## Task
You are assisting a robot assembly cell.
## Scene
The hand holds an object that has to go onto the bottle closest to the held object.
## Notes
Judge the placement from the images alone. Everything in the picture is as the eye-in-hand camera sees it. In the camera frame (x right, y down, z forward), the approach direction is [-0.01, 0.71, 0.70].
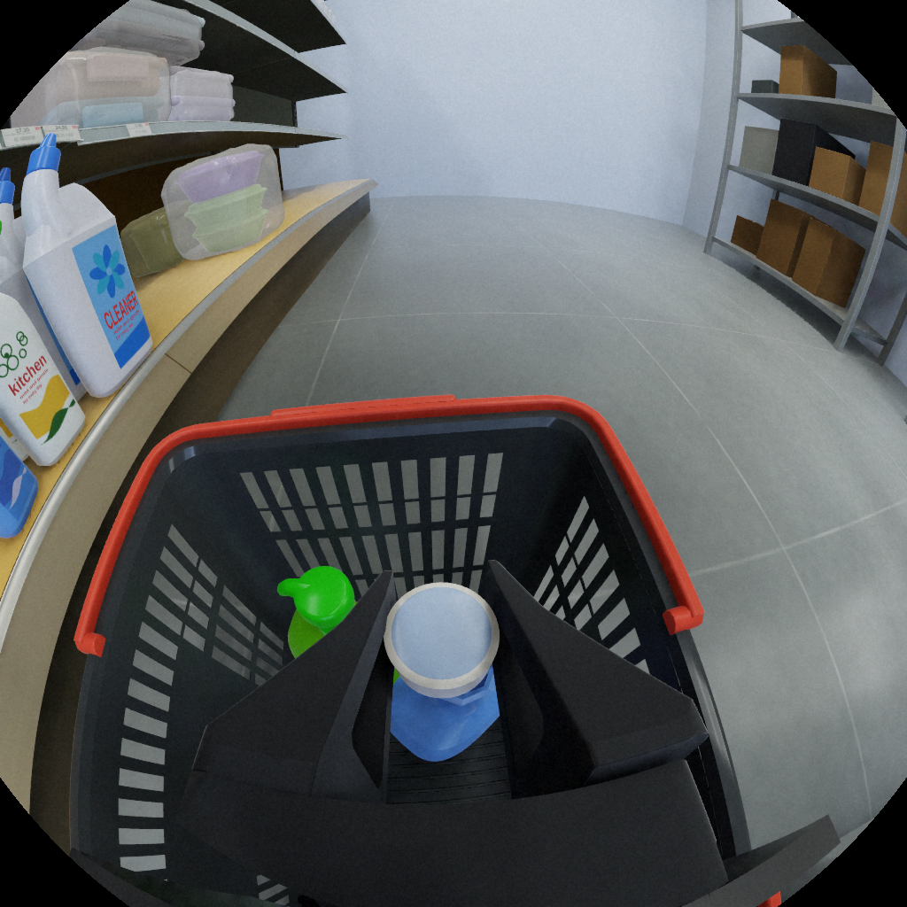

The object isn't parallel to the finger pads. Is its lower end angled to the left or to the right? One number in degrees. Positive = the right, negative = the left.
1
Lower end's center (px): (442, 651)
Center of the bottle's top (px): (461, 666)
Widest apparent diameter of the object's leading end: 98 px
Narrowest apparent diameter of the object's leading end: 90 px
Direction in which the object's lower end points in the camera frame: [-0.01, 0.69, 0.72]
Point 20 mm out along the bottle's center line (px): (463, 651)
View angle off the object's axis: 14 degrees

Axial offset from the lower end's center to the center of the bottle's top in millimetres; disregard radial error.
Can't tell exactly from nearly end-on: probably 9 to 24 mm. A side view would settle it.
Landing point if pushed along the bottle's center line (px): (443, 667)
